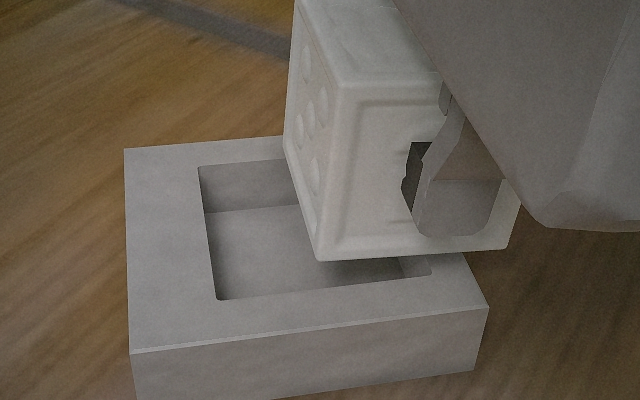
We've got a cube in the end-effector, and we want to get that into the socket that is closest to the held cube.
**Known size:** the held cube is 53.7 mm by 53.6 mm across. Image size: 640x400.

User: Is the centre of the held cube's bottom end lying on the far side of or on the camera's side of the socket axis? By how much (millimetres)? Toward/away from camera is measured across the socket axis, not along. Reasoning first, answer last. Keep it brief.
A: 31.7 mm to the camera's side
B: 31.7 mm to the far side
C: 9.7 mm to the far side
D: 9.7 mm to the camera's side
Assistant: Leading end at (387, 195), socket at (306, 216)
Gap along the axis ≈ 2.4 mm
Pushed straight in, it lands at (386, 201)
Its miss has a component of 21.4 px away from the camera
Scale that way ≈ 2.21 px/mm
Offset = 21.4 / 2.21 = 9.7 mm
=> C

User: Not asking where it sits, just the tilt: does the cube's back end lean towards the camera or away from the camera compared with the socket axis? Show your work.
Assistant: If it were straight, the cube would be seen about 51° from end-on
It's seen about 53° from end-on
Its back end leans 53 - 51 = 2° away from the camera, so its leading end points towards the camera
=> Away

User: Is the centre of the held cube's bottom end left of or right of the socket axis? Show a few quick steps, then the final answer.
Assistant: Leading end at (387, 195), socket at (306, 216)
Gap along the axis ≈ 2.4 mm
Pushed straight in, it lands at (386, 201)
Its miss has a component of 78.5 px right
Scale that way ≈ 3.46 px/mm
Offset = 78.5 / 3.46 = 22.7 mm
=> Right

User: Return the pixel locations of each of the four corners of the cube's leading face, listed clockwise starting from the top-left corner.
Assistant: (281, 146), (444, 140), (507, 250), (315, 264)

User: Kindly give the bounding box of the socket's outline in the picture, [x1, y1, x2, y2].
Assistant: [197, 149, 433, 301]

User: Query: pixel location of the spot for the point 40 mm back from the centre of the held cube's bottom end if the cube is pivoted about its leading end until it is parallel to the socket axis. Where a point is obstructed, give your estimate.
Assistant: (401, 75)
